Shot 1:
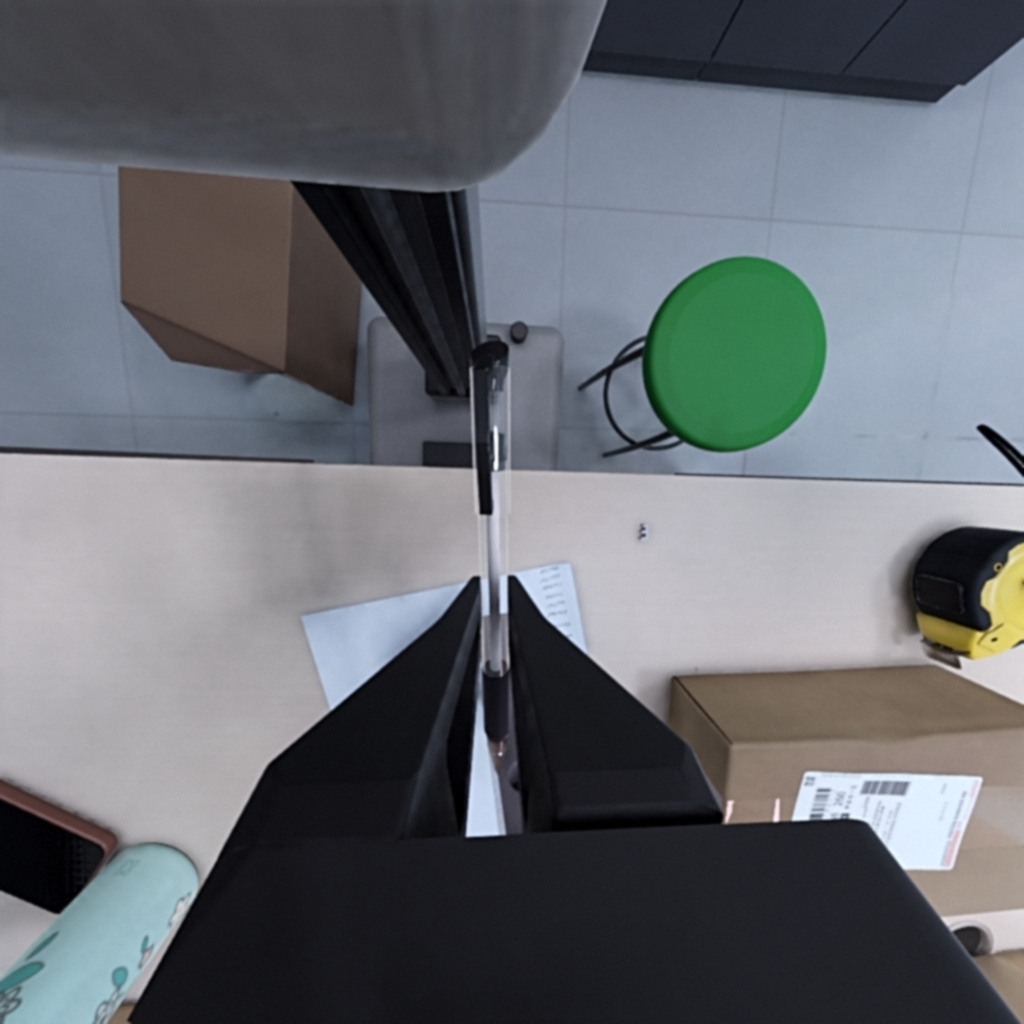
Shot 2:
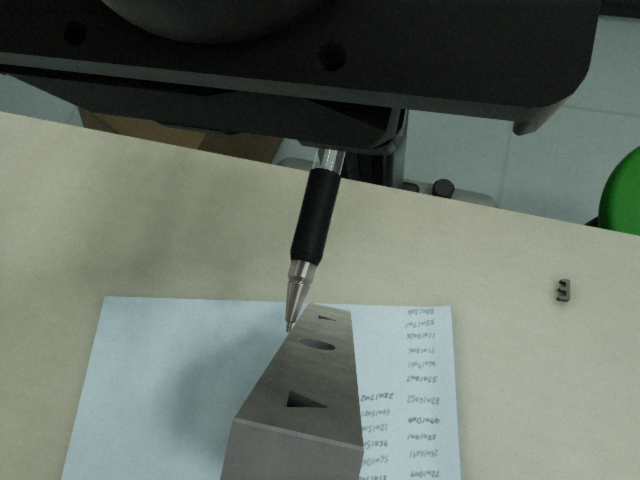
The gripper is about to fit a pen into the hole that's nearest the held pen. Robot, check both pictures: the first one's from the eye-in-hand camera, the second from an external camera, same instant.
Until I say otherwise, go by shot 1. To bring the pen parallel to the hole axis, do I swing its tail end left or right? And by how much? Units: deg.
Right, 3 degrees
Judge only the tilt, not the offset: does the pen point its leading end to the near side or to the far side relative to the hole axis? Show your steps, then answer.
If it were straight, the pen would be seen about 22° from end-on
It's seen about 36° from end-on
Its tail end leans 36 - 22 = 14° to the far side, so its leading end points to the near side
So: Near side
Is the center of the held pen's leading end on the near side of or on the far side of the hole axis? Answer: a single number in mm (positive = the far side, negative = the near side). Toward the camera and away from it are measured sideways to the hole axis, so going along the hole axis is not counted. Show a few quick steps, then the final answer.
Shot 1: leading end at (497, 774), hole at (521, 775)
Shot 2: leading end at (287, 332), hole at (317, 344)
Let g be the gap along the axis, d the offset away from shot 1's camera, and s the offset to the right in shot 1
s ≈ -9.9 mm
In shot 1 it looks -0.9 mm out along the axis: 0.38 g + 0.92 d + 0.07 s = -0.9
In shot 2 it looks 1.7 mm out along the axis: 0.98 g + 0.2 d - 0.06 s = 1.7
Solving: g = 1.3 mm, d = -0.8 mm
So: -0.8
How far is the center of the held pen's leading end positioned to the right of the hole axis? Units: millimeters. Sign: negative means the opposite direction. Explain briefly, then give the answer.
Leading end at (497, 774), hole at (521, 775)
Gap along the axis ≈ 1.4 mm
Pushed straight in, it lands at (497, 775)
Its miss has a component of 23.6 px left
Scale that way ≈ 2.39 px/mm
Offset = 23.6 / 2.39 = 9.9 mm
So: -9.9
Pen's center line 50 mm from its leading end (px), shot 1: (495, 674)
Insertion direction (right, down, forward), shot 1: [-0.03, 0.88, 0.47]
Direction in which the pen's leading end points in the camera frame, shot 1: [0.00, 0.96, 0.26]
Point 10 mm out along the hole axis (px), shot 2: (323, 312)
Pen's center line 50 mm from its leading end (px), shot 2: (323, 182)
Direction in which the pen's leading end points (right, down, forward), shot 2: [-0.22, 0.95, -0.23]
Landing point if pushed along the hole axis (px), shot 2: (286, 336)
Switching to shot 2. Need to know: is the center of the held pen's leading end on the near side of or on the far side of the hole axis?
Far side
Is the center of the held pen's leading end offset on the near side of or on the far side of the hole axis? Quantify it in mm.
Far side, 2.2 mm
